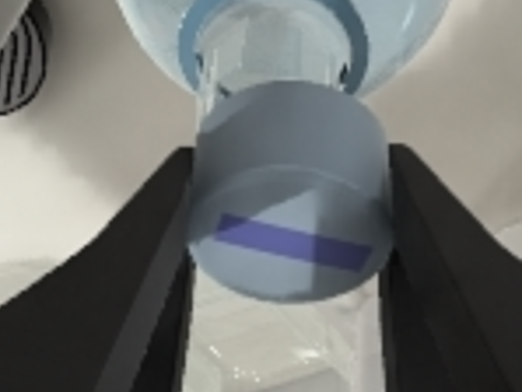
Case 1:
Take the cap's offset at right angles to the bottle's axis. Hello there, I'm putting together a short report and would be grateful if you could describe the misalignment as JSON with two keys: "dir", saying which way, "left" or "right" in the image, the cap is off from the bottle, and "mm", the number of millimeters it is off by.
{"dir": "right", "mm": 4.1}
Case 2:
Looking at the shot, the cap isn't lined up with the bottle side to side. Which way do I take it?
Left
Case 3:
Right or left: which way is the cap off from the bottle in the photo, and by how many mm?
Right, 4.1 mm
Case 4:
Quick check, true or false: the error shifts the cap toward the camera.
False
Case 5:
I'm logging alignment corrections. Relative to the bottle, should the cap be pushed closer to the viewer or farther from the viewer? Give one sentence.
It should be pushed closer to the viewer.
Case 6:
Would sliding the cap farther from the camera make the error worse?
Yes
